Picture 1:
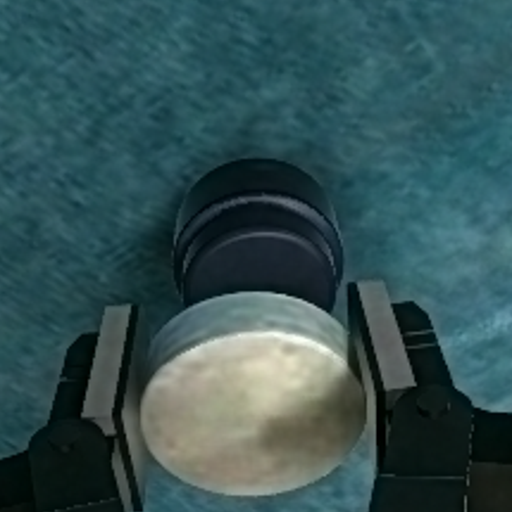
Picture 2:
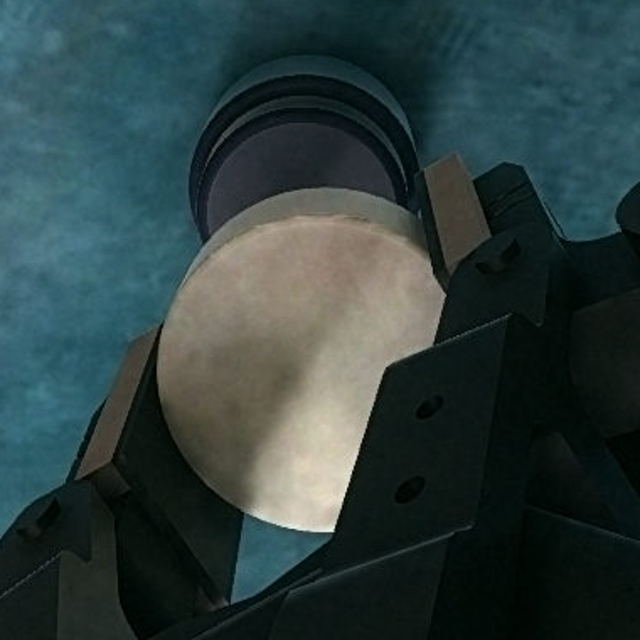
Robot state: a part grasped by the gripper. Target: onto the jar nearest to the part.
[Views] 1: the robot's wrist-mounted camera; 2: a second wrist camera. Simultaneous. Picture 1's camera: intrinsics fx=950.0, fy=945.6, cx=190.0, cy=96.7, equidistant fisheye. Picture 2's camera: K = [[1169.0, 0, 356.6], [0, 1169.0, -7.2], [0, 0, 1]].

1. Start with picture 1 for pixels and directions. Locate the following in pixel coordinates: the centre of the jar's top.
[259, 297]

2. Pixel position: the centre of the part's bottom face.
[250, 376]

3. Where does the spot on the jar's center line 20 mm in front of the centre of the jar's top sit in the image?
[262, 350]

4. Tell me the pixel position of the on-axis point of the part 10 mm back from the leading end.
[252, 413]

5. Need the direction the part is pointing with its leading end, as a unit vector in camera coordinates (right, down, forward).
[0.02, -0.41, 0.91]

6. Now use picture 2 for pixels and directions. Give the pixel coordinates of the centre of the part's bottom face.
[327, 335]

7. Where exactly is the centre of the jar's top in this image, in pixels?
[302, 214]

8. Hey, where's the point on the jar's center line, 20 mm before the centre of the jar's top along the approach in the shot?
[296, 262]

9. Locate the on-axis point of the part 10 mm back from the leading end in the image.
[322, 368]

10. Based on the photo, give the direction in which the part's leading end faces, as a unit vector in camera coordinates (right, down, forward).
[0.03, -0.11, 0.99]

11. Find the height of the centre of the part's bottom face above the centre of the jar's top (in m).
0.0358

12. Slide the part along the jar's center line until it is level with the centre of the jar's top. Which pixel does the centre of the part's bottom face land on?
[330, 237]

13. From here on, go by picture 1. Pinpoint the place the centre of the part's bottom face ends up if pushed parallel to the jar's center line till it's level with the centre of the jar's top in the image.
[248, 276]

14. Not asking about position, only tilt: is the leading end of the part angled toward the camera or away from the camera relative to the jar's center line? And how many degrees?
3° toward

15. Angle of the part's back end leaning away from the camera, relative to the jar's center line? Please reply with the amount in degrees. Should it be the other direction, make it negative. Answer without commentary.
3

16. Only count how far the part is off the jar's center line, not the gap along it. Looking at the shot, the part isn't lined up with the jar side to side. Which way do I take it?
Right

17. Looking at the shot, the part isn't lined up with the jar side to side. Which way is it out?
Left

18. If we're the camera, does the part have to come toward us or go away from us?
away from us

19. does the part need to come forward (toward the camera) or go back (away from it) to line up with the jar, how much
back, 5.6 mm

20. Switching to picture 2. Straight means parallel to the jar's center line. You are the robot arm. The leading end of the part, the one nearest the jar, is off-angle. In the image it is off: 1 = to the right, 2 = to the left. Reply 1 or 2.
1

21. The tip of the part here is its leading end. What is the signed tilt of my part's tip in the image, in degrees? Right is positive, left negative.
2°
